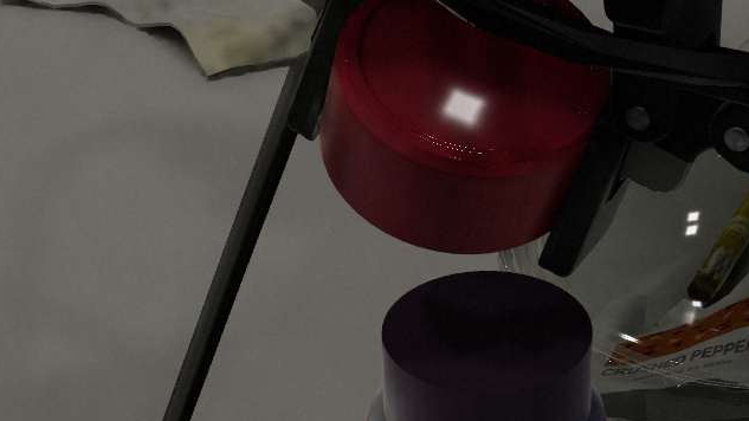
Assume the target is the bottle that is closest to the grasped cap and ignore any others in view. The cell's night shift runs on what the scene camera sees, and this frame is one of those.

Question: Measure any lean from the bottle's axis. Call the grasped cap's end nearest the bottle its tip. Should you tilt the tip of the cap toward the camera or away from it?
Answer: toward
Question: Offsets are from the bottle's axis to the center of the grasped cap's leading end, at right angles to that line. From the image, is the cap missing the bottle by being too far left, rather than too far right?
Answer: Yes
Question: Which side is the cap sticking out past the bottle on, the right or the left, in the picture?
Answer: left
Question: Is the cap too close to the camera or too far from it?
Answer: Too far
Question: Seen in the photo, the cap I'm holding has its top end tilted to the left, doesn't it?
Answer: No
